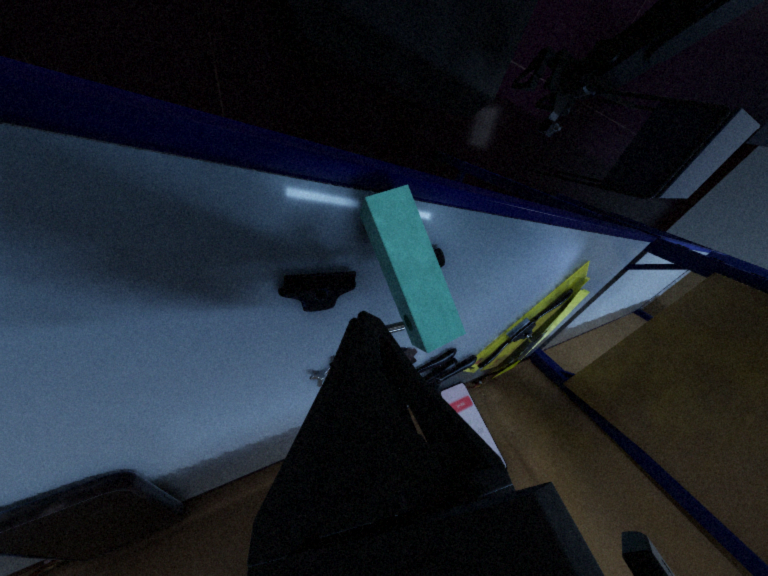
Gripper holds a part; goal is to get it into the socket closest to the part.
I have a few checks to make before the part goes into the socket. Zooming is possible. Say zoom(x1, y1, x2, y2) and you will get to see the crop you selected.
zoom(340, 270, 440, 370)
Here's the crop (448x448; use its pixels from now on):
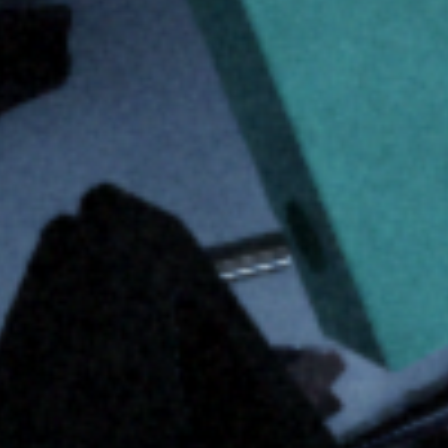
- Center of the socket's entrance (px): [304, 236]
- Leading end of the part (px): [286, 248]
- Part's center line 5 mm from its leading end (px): [248, 257]
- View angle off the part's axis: 76 degrees
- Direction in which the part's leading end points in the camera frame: [0.96, -0.19, 0.19]
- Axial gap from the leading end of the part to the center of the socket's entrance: 2.1 mm
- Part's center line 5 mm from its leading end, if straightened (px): [251, 265]
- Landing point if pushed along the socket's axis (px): [301, 241]
